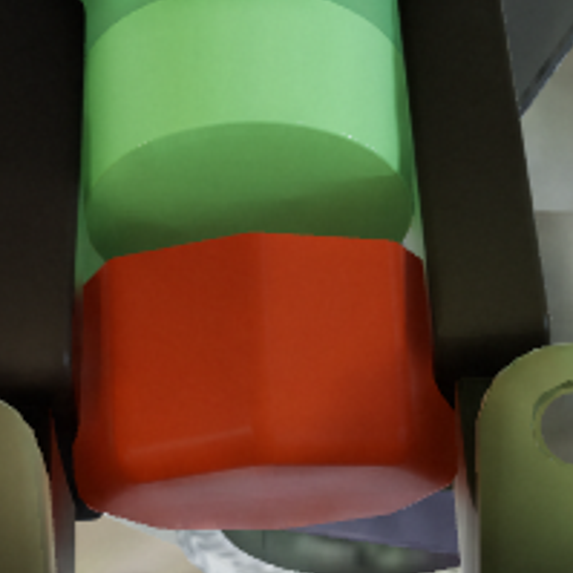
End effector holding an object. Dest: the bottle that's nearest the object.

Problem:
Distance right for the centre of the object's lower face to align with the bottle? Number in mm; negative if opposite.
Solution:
-0.5
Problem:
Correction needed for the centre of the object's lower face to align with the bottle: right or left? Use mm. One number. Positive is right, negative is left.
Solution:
-0.5
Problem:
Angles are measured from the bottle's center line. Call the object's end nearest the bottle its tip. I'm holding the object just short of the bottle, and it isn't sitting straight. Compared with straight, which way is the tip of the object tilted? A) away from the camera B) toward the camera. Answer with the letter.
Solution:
B
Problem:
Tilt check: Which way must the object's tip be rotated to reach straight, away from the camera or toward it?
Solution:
The tip must be rotated 16° away from the camera.
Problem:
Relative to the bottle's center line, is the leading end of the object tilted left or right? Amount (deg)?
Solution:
2° left
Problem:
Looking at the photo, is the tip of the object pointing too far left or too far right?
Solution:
It's pointing too far left.
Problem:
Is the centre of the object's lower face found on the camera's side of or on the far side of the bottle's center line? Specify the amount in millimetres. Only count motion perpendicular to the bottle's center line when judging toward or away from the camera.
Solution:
2.4 mm to the far side
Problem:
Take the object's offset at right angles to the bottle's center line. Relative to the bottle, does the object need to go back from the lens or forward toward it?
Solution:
Forward toward the lens, 2.4 mm.
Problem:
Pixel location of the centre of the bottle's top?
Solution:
[249, 219]
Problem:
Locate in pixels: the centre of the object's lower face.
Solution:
[258, 287]
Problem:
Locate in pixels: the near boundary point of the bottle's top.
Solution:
[246, 119]
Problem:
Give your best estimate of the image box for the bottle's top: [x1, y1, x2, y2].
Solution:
[82, 120, 415, 307]
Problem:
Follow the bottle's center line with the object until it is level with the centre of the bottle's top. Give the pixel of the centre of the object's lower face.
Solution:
[257, 239]
